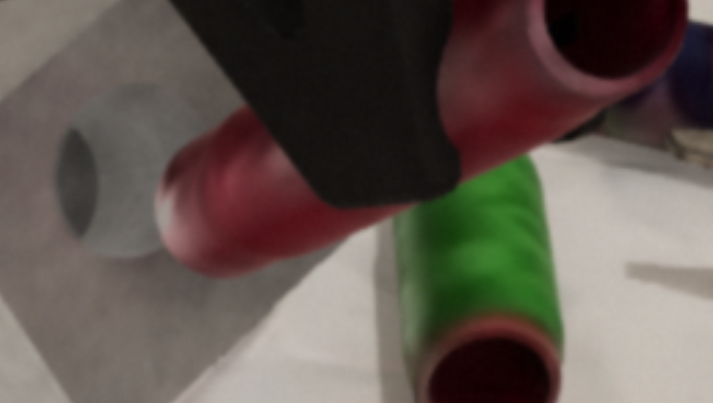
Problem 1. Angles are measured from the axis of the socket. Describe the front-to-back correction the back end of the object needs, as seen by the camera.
Leaning away from the camera
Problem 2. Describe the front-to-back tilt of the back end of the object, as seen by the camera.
Leaning toward the camera
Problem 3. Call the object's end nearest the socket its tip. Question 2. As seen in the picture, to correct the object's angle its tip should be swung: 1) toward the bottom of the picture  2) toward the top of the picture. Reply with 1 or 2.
2
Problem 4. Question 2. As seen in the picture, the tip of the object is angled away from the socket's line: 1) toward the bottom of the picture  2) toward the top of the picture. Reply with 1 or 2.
1
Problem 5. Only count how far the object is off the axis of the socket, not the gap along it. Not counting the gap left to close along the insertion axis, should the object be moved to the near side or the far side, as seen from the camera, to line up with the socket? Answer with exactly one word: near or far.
near
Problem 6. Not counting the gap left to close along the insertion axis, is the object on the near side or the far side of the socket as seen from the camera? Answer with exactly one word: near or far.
far
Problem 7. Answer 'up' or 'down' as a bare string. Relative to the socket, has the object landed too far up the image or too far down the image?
down
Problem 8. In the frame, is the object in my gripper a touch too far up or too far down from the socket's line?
down
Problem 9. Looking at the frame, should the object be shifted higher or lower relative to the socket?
Higher
